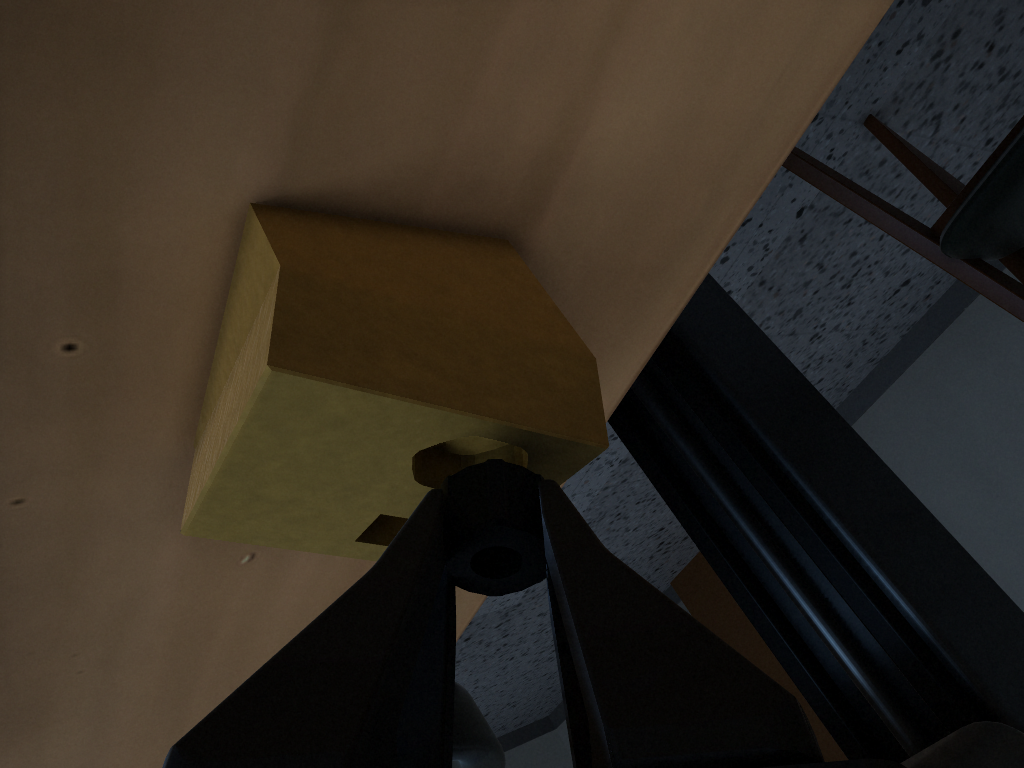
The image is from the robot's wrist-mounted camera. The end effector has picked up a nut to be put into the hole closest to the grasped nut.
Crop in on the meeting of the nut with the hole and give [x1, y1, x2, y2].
[370, 360, 680, 670]
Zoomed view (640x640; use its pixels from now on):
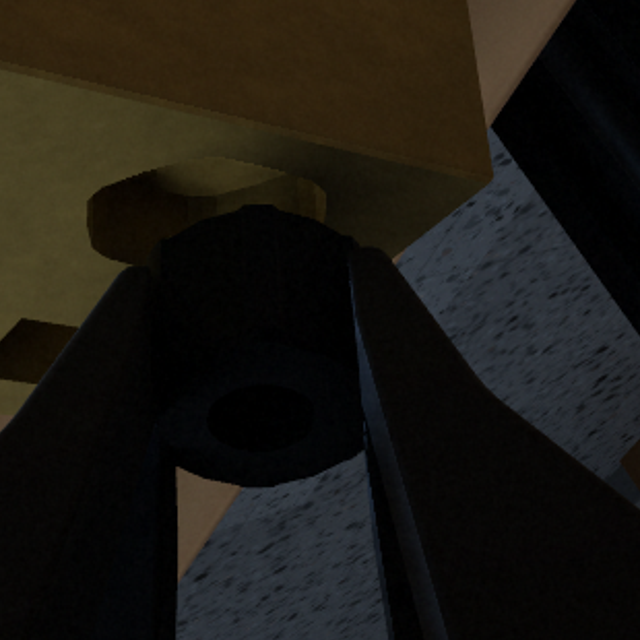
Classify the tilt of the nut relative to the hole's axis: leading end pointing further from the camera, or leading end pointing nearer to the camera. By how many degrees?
Further, 16°
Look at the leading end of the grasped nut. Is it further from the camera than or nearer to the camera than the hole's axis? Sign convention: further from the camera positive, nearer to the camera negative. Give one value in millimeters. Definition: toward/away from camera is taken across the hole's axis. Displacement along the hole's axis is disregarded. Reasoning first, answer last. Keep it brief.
Leading end at (255, 278), hole at (206, 221)
Gap along the axis ≈ 8.0 mm
Pushed straight in, it lands at (250, 202)
Its miss has a component of 16.5 px nearer to the camera
Scale that way ≈ 4.91 px/mm
Offset = 16.5 / 4.91 = 3.4 mm
=> -3.4
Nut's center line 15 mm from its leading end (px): (261, 411)
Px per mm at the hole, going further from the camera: 4.8
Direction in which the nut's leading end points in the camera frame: [-0.05, -0.65, 0.76]
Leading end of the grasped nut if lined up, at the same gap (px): (209, 296)
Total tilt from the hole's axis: 16°
